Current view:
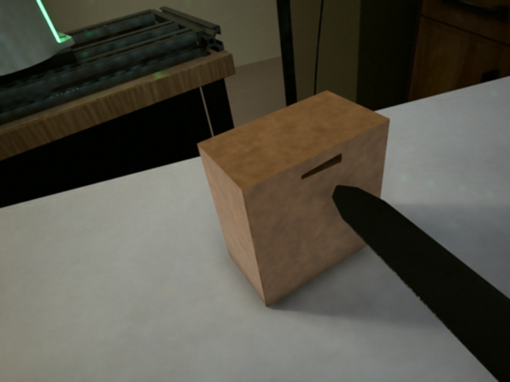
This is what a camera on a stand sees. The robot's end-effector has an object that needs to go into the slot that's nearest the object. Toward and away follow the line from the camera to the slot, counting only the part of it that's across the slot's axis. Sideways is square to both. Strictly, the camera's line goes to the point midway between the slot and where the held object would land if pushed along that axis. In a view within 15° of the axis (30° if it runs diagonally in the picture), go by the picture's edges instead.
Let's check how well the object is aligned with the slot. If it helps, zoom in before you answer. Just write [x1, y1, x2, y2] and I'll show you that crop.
[220, 10, 510, 300]
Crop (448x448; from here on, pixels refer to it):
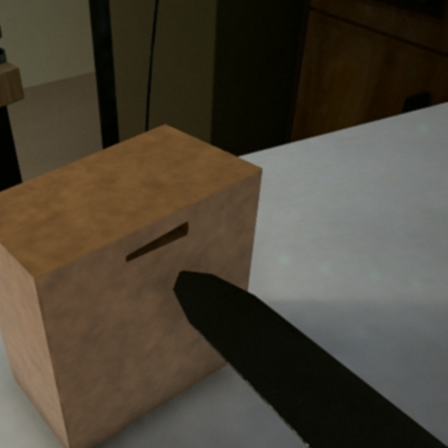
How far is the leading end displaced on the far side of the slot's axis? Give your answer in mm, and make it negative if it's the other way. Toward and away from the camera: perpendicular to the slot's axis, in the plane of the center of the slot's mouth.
-1
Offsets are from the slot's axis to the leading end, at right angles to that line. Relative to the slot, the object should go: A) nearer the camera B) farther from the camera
B
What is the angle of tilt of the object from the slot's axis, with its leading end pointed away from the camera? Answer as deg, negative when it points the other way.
9
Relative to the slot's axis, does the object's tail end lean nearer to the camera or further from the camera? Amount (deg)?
9 deg nearer
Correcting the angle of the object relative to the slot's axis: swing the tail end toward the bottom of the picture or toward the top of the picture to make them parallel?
Up
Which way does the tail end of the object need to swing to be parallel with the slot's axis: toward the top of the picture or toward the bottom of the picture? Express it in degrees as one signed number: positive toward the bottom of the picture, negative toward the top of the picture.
-5
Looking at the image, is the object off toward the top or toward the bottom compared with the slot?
It's off toward the bottom of the image.
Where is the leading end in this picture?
(181, 271)
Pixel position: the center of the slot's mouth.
(157, 244)
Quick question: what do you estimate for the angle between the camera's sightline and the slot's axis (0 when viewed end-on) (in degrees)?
51
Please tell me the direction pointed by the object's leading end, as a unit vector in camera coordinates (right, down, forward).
[-0.35, -0.51, 0.79]
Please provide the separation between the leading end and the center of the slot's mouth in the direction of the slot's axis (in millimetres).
11
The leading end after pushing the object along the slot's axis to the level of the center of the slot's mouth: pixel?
(150, 249)
